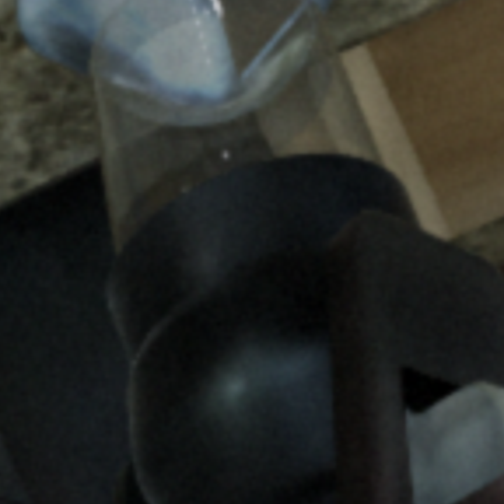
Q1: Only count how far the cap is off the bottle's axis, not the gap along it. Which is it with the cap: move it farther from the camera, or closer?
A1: Move it farther from the camera, 2 mm.

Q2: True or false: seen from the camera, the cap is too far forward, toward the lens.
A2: True

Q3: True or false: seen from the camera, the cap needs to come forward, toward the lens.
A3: False

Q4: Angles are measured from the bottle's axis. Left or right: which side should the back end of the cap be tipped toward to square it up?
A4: Left

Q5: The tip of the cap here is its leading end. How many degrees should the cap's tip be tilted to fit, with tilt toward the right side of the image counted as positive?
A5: 4.5°
